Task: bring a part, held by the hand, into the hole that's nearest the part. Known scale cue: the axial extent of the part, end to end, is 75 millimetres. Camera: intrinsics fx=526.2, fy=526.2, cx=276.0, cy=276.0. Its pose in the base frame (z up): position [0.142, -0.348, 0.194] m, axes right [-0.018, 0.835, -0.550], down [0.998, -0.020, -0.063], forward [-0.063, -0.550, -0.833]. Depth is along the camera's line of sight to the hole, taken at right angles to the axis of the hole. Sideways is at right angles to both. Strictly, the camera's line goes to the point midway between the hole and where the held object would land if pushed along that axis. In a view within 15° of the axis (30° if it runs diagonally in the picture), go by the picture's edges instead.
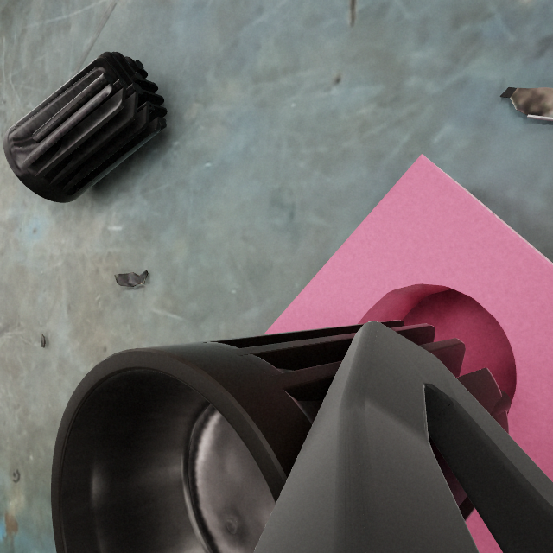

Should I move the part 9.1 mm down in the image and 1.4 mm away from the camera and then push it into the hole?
Not yet. That move goes the wrong way. Tilt the part's tail end 2° up in the image and 7° toward the camera, pivoting on its leading end. Move the part 9.1 mm up in the image and 1.4 mm away from the camera. Then push it straight in.
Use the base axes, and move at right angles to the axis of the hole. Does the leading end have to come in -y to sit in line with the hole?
yes
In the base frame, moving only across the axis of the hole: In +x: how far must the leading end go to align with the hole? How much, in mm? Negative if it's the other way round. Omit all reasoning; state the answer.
-7.8
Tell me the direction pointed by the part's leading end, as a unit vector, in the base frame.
[-0.09, 0.09, -0.99]
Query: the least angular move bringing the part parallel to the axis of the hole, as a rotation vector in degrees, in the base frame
[-5, -5, 0]
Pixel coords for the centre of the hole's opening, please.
(423, 369)
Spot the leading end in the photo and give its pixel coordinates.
(414, 412)
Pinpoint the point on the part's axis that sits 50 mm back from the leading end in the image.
(281, 483)
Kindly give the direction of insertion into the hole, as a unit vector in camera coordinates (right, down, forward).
[0.55, 0.06, 0.83]
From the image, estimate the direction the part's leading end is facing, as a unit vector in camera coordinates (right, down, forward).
[0.63, -0.02, 0.78]
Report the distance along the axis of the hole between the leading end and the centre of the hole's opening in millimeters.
22.5 mm
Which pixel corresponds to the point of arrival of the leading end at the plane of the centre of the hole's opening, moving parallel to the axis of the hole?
(441, 399)
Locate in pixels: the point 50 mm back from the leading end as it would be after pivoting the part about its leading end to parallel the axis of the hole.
(306, 461)
